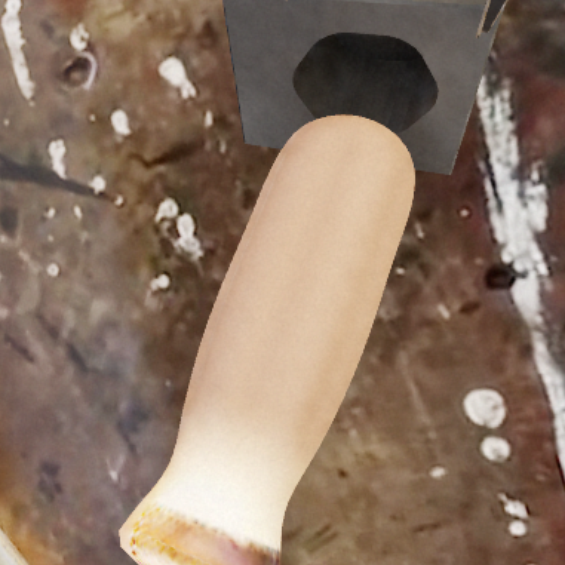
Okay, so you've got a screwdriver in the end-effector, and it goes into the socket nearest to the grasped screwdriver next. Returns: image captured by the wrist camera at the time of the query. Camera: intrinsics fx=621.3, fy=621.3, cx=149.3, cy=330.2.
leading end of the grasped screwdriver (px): x=355, y=142
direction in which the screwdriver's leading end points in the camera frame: [0.38, -0.89, 0.25]
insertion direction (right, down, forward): [0.36, -0.89, 0.29]
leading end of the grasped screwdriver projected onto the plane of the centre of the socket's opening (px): x=370, y=96
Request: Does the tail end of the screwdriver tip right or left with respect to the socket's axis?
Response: left
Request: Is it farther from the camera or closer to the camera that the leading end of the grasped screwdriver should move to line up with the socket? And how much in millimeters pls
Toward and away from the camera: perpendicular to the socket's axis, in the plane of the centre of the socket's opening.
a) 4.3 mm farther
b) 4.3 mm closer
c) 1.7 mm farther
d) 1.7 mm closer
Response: d
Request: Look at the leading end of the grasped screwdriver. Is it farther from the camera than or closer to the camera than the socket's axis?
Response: farther
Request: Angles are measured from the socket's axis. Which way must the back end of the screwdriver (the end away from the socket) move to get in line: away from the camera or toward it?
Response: Toward it
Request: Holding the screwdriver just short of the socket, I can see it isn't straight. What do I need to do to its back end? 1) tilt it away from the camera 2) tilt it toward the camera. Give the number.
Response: 2
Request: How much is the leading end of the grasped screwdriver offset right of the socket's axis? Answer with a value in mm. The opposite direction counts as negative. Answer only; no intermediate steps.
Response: 2.4
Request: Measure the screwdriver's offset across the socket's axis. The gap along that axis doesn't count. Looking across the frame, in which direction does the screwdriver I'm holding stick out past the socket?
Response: To the right.
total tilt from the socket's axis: 2.8°
